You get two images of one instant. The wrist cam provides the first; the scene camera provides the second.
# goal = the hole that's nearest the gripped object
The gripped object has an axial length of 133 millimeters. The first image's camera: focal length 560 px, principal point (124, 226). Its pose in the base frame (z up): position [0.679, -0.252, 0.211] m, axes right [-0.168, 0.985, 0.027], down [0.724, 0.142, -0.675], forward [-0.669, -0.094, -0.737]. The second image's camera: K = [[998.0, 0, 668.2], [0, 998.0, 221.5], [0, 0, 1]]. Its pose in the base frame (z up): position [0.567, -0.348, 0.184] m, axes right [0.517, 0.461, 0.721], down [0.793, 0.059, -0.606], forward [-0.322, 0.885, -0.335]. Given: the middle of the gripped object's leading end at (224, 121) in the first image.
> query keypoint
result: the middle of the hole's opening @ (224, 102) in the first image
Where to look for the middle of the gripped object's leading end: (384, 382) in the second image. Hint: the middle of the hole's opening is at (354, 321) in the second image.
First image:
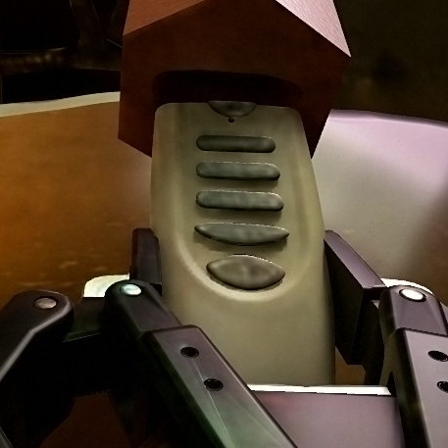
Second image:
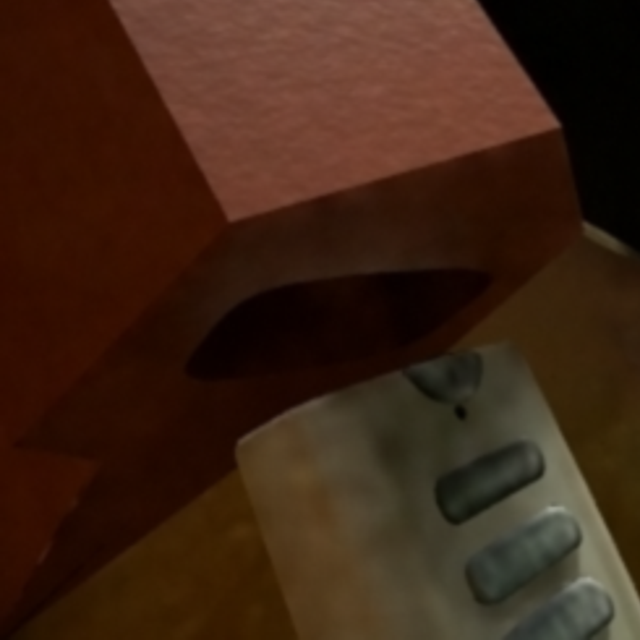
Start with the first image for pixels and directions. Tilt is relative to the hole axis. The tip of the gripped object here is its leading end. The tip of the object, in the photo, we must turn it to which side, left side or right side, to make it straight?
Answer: right

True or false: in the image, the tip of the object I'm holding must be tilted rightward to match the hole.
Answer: True

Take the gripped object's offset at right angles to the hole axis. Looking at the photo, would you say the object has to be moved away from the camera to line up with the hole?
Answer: No

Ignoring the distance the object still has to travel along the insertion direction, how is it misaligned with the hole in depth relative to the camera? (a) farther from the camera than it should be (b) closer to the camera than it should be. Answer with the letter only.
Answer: a

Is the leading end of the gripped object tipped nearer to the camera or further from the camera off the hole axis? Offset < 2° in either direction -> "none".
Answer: Nearer

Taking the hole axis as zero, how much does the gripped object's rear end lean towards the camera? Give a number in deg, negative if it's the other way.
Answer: -12.1
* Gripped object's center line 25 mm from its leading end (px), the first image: (229, 181)
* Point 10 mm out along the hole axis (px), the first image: (224, 119)
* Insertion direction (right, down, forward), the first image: [0.10, -0.73, 0.67]
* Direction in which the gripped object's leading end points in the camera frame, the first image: [0.03, -0.86, 0.51]
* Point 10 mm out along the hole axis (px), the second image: (387, 380)
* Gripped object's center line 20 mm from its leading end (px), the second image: (440, 516)
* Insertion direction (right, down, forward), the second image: [-0.55, -0.80, 0.26]
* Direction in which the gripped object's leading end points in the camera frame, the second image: [-0.42, -0.90, 0.12]
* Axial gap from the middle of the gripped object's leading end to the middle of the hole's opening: 10 mm
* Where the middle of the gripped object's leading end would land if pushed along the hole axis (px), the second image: (351, 324)
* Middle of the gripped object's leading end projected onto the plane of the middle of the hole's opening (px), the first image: (224, 104)

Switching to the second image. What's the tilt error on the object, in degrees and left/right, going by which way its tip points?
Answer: 6.4° right

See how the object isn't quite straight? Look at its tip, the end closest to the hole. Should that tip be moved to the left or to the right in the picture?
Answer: Left

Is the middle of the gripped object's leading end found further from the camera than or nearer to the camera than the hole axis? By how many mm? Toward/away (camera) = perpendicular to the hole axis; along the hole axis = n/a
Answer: Further, 1 mm
